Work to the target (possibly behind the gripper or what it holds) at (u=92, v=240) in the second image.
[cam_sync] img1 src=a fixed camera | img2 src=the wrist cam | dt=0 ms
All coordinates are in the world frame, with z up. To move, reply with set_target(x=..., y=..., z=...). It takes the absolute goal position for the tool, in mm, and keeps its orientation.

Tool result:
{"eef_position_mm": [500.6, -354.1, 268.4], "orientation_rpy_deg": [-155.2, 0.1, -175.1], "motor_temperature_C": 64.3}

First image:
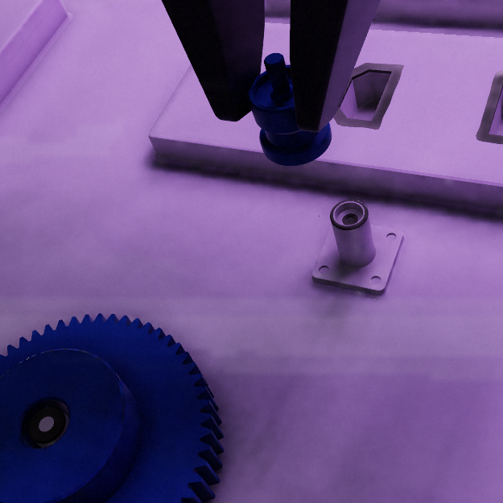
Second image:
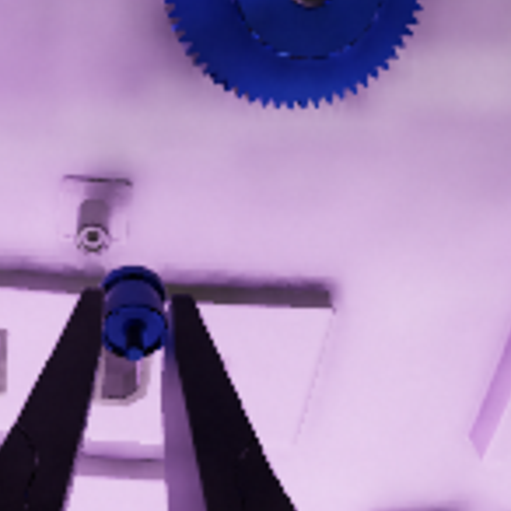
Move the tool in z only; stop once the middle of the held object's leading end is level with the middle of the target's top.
set_target(x=500.6, y=-354.1, z=249.1)
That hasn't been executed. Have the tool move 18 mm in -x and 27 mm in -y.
set_target(x=482.6, y=-381.1, z=268.4)
